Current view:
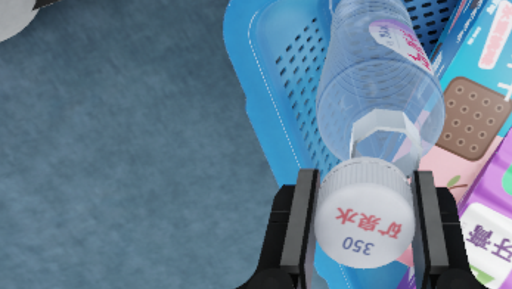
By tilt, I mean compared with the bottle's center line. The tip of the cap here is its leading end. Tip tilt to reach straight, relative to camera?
4° toward the camera.

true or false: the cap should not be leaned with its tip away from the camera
true

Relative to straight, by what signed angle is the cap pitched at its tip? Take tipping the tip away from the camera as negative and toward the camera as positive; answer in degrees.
-4°

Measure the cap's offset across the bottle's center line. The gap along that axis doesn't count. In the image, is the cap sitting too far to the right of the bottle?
No

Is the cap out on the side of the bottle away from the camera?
Yes

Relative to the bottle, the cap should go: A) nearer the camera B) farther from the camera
A

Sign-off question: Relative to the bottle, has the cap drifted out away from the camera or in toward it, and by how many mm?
Out away from the camera, 9.9 mm
